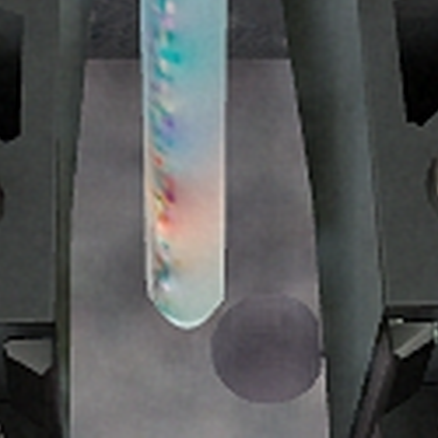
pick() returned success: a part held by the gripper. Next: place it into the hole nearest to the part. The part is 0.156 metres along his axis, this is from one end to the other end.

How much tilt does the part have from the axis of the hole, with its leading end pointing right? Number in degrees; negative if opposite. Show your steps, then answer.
Leading end at x=187, y=307
30 mm back along its center line: x=186, y=124
If it were straight, that would be at x=164, y=147
The difference has a component of 24.6 px right
At about 12.24 px/mm, that's 24.6 / 12.24 = 2.0 mm
Its tail end leans asin(2.0 / 30) = 4° that way, so its leading end points left
Final answer: -4
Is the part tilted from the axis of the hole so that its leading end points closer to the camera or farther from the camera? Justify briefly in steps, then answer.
If it were straight, the part would be seen about 25° from end-on
It's seen about 29° from end-on
Its tail end leans 29 - 25 = 4° farther from the camera, so its leading end points closer to the camera
Final answer: closer
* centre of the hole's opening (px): x=269, y=348
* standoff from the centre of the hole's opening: 9.8 mm
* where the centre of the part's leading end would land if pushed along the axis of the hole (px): x=194, y=352
